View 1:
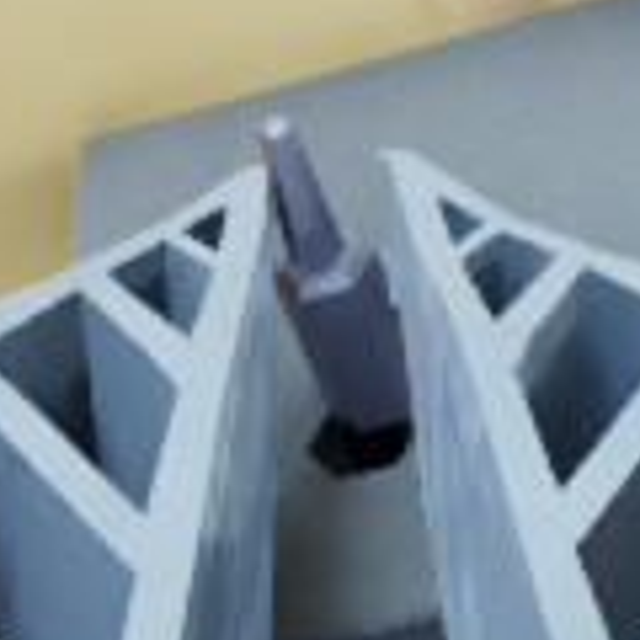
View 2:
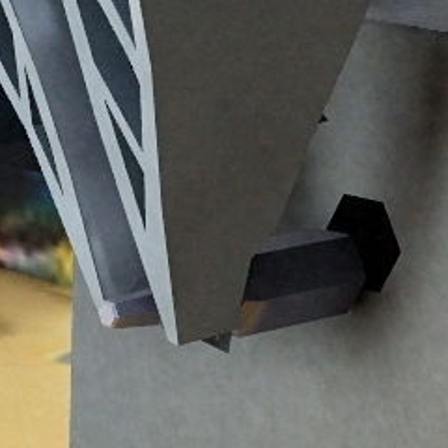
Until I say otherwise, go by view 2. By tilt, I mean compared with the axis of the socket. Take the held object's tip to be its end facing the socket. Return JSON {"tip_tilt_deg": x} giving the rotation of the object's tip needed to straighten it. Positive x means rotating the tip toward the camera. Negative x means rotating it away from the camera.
{"tip_tilt_deg": 2}

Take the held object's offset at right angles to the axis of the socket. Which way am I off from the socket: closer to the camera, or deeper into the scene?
Deeper into the scene.

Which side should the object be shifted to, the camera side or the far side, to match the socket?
The camera side, 2.4 mm.

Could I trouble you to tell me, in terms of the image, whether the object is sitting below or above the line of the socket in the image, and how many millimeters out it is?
Below, 1.6 mm
